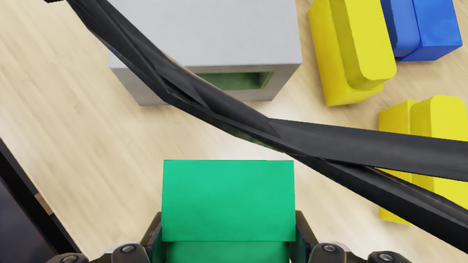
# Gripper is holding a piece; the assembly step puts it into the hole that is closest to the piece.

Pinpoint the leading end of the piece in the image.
(228, 161)
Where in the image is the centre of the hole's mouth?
(218, 82)
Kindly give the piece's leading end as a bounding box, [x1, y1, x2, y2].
[163, 159, 294, 163]
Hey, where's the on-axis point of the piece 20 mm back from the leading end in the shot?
(228, 200)
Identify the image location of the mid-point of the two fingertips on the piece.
(228, 227)
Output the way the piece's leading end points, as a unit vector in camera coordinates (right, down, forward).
[0.00, -0.99, 0.17]
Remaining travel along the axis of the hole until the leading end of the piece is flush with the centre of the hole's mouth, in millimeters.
57 mm
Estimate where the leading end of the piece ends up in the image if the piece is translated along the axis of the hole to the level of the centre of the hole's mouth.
(222, 61)
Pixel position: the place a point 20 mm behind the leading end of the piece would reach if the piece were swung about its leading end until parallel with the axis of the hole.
(231, 200)
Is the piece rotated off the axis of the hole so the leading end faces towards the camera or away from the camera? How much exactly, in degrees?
1.0° towards
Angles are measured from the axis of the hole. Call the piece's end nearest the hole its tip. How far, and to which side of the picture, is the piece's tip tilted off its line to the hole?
4.2° to the right
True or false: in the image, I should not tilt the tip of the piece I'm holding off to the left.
False
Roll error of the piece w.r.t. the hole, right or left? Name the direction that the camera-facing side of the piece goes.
left
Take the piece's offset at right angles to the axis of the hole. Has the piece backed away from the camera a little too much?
No
